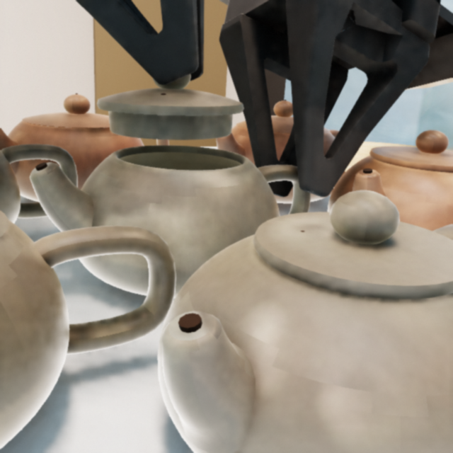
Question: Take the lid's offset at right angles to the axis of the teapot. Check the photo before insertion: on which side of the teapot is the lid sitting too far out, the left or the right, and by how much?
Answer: The left, 3.9 mm
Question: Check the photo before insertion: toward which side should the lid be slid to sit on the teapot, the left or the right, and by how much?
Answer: The right, 3.9 mm
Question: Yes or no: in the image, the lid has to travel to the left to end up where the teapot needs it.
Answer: No
